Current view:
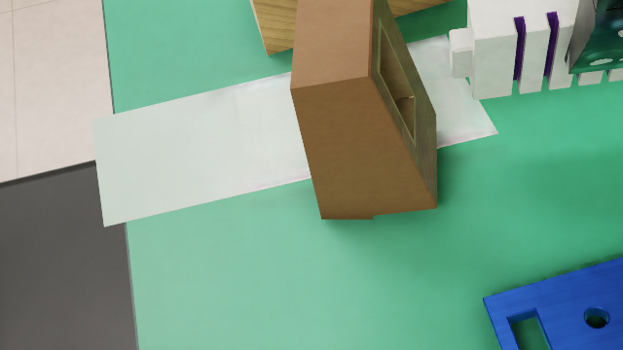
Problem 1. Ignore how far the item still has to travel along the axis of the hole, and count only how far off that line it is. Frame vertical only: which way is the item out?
Toward the top
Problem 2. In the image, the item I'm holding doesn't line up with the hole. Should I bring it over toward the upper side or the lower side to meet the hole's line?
lower
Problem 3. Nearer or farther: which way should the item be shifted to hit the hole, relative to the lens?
Nearer
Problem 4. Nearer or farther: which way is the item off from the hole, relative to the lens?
Farther
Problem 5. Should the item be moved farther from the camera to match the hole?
No
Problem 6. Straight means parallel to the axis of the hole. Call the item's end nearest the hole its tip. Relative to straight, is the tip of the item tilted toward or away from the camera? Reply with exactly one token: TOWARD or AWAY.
TOWARD
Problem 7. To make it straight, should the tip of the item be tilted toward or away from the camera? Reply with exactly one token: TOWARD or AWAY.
AWAY
